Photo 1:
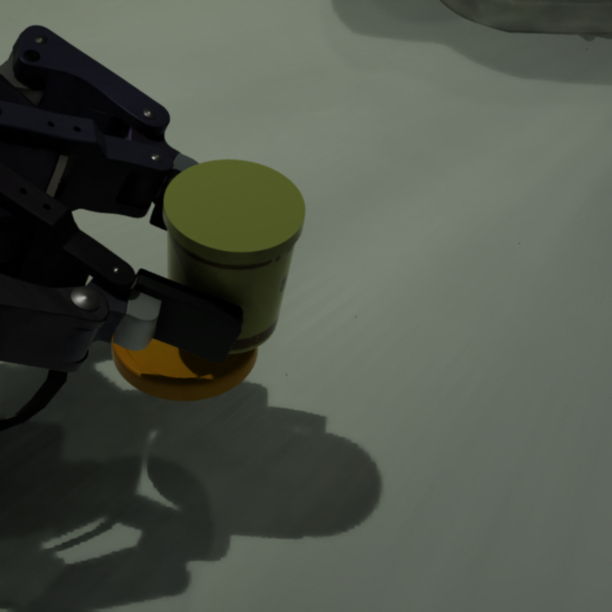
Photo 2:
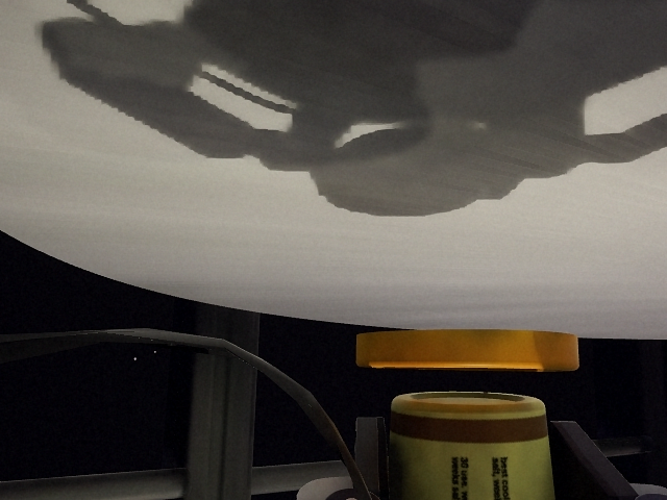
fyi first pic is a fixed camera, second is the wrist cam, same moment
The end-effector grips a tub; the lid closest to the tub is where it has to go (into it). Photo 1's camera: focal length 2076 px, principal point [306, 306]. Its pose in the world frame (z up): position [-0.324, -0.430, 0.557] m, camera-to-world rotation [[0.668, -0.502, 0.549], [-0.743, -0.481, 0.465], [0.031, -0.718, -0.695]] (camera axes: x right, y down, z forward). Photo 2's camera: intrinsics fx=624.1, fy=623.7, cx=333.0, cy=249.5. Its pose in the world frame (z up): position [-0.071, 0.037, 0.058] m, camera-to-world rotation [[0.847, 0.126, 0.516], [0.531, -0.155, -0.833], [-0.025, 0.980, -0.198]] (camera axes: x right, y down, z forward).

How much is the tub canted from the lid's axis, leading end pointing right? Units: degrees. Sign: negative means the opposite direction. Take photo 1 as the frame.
-4

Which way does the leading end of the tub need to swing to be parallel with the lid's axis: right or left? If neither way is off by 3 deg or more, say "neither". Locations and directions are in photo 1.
Right

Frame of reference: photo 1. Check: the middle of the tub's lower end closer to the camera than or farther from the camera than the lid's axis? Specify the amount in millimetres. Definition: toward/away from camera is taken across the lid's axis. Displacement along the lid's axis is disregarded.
Farther, 0.3 mm

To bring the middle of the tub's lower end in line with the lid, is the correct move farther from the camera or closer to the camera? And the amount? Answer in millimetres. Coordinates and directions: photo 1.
Closer, 0.3 mm

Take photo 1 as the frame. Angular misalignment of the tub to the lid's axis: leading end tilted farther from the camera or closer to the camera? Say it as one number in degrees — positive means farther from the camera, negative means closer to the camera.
-1

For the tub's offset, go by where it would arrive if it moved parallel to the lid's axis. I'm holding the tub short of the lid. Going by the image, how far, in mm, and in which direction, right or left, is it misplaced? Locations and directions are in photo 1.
12.9 mm, right

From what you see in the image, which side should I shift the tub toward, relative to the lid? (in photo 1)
The left
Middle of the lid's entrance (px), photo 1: [184, 333]
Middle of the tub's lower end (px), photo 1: [222, 317]
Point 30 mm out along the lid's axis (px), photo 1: [183, 268]
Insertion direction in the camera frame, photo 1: [-0.03, 0.72, 0.69]
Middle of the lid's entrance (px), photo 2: [463, 368]
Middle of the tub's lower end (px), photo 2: [466, 397]
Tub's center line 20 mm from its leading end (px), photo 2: [468, 479]
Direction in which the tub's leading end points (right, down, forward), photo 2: [0.00, -0.99, 0.14]
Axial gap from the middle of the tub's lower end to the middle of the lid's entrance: 6.9 mm
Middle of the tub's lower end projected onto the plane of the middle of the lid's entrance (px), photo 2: [465, 369]
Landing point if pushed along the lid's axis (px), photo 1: [222, 332]
